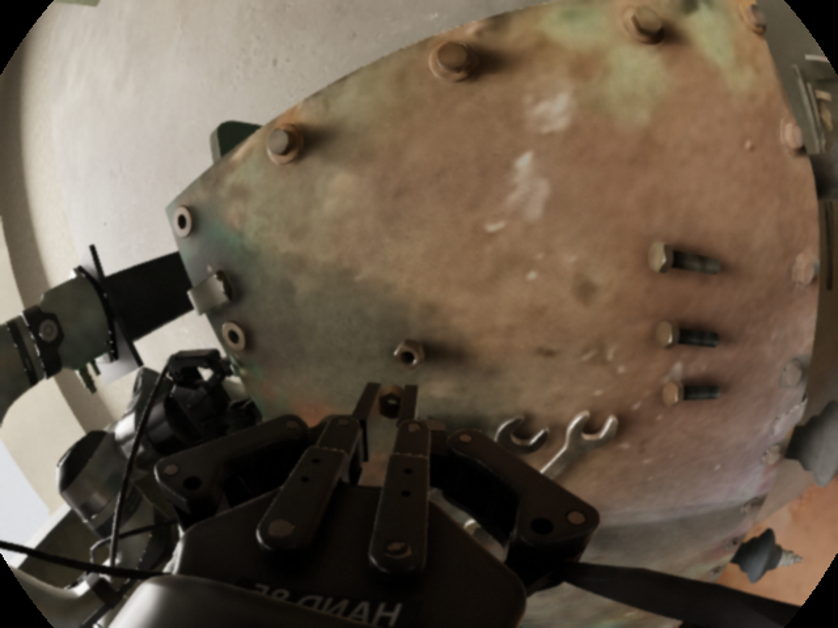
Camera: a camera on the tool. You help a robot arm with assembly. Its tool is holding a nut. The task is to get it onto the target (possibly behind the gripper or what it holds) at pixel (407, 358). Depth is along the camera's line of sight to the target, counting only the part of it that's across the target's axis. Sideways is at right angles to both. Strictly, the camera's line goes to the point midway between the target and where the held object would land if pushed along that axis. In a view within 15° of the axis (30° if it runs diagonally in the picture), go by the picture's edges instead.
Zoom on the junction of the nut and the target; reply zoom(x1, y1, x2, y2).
zoom(320, 300, 460, 440)
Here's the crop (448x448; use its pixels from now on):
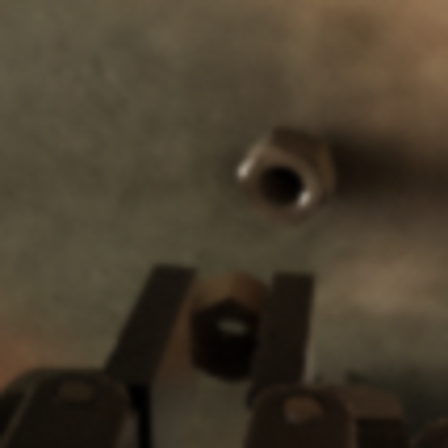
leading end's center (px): [236, 311]
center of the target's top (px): [282, 187]
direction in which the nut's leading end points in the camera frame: [0.06, -0.35, 0.93]
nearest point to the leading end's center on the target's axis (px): [242, 269]
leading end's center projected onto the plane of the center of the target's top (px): [275, 226]
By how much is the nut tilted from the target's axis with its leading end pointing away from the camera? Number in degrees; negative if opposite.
4
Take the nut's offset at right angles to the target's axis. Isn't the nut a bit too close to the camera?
No
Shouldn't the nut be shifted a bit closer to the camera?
Yes
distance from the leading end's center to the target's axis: 8.1 mm
